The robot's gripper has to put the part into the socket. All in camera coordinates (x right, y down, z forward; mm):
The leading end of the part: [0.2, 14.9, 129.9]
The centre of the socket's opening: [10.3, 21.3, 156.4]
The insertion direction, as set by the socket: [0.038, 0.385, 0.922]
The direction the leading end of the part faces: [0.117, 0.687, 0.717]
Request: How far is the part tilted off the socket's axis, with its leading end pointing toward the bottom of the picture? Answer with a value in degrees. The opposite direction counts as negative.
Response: +21
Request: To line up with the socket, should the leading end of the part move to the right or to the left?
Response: right
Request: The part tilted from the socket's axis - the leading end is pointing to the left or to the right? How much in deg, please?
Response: 5° right
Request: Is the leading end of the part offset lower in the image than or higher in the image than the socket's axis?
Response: lower
